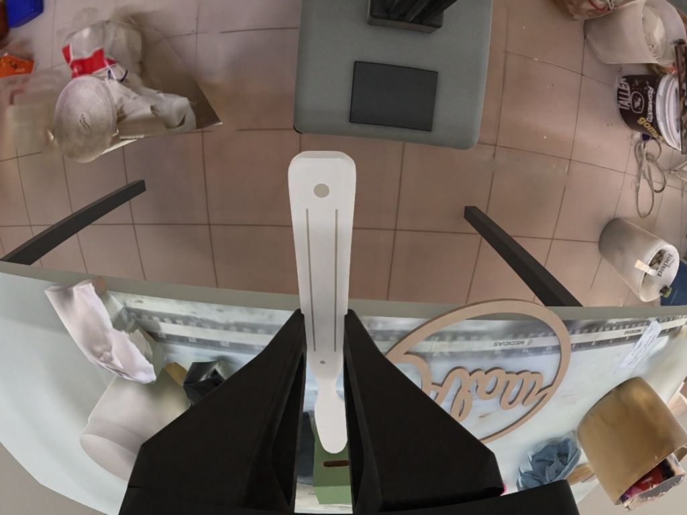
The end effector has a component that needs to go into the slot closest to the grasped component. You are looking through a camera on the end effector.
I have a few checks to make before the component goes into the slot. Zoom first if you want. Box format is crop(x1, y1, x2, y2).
crop(280, 390, 390, 500)
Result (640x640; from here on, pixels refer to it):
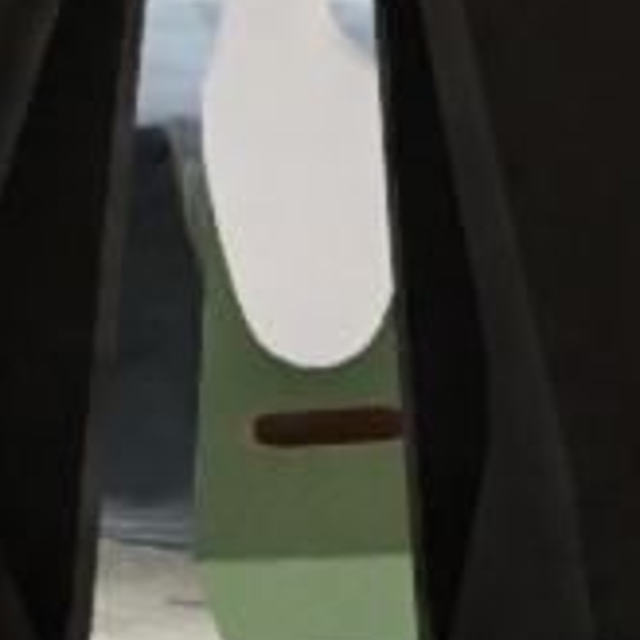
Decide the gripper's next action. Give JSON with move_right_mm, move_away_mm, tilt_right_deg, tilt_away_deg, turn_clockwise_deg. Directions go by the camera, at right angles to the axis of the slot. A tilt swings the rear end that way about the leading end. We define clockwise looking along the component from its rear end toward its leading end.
{"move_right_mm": 0.1, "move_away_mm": 0.0, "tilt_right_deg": -4, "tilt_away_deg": 14, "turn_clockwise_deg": -2}
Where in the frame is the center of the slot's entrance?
(329, 427)
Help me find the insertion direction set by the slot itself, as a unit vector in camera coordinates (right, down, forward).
[0.09, 0.90, 0.43]
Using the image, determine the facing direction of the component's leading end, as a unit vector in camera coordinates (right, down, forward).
[-0.02, 0.78, 0.62]
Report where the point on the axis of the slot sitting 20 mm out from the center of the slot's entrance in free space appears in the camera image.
(310, 342)
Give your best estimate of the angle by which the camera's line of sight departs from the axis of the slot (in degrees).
30.0 degrees
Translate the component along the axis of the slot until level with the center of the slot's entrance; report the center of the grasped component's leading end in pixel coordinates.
(328, 427)
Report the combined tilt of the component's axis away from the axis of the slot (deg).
14.1 degrees
